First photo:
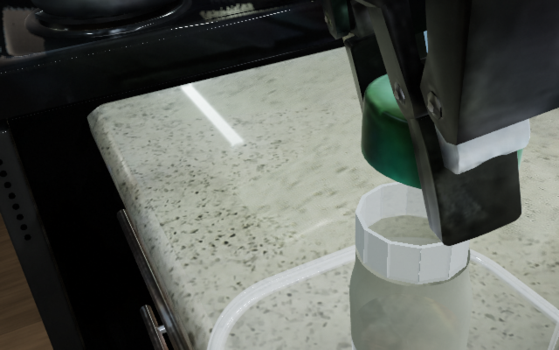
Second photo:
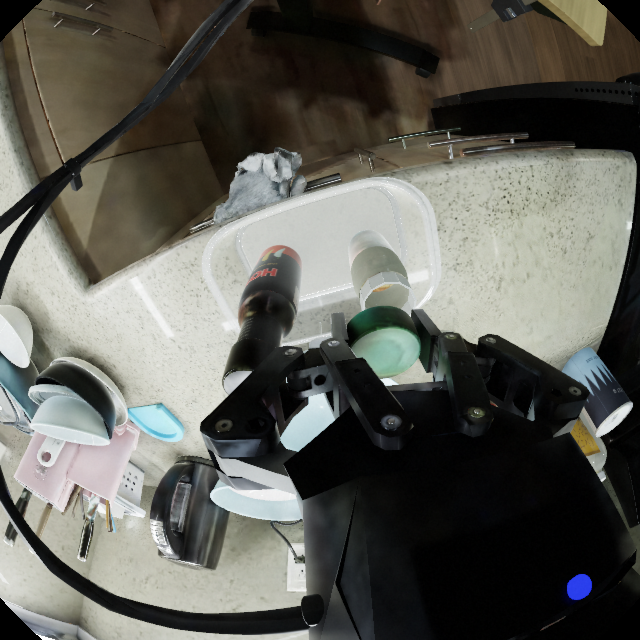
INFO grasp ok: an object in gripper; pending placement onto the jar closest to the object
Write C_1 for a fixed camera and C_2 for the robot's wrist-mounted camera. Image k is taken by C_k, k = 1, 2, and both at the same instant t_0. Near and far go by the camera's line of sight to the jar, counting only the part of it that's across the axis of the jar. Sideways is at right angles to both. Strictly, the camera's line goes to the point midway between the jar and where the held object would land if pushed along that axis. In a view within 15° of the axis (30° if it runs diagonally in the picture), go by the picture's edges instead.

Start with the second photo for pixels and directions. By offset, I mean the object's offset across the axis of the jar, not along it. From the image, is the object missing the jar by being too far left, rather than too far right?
Yes
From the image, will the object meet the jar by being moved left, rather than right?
No
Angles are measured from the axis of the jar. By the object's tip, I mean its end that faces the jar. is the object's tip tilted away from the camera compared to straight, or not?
no
